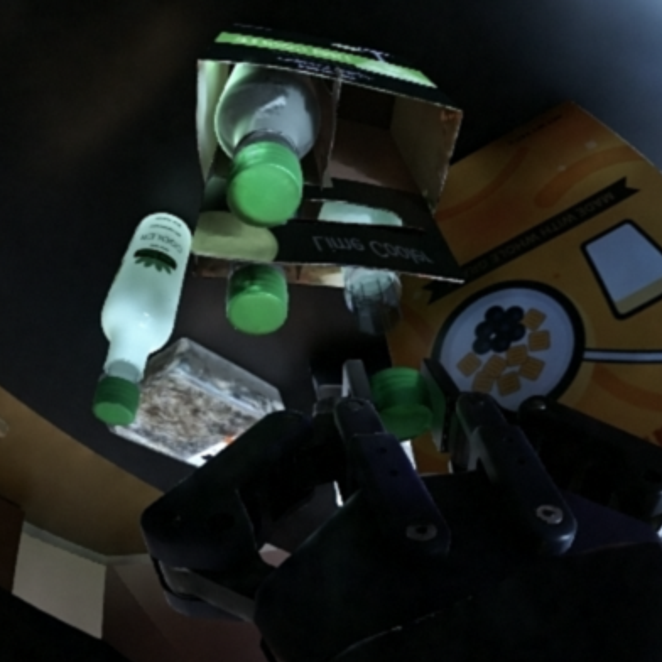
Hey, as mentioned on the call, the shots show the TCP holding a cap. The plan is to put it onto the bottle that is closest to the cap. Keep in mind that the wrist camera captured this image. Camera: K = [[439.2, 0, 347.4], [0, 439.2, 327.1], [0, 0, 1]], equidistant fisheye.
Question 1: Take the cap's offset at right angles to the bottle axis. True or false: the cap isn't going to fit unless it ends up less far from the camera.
True
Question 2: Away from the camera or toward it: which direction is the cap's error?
Away from the camera.
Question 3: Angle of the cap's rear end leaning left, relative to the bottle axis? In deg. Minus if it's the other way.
+1
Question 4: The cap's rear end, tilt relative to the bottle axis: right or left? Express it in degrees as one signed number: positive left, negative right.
+1
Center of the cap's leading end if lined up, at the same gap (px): (392, 377)
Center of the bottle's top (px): (378, 318)
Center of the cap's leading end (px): (394, 388)
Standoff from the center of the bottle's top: 31.0 mm
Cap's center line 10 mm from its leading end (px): (398, 408)
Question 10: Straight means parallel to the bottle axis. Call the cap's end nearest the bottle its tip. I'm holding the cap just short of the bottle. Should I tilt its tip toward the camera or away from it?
Toward the camera.
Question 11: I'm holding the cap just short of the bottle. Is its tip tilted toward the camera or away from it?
Away from the camera.
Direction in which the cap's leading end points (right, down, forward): [-0.08, -0.67, 0.74]
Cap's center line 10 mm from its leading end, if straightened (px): (398, 409)
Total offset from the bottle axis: 7.1 mm
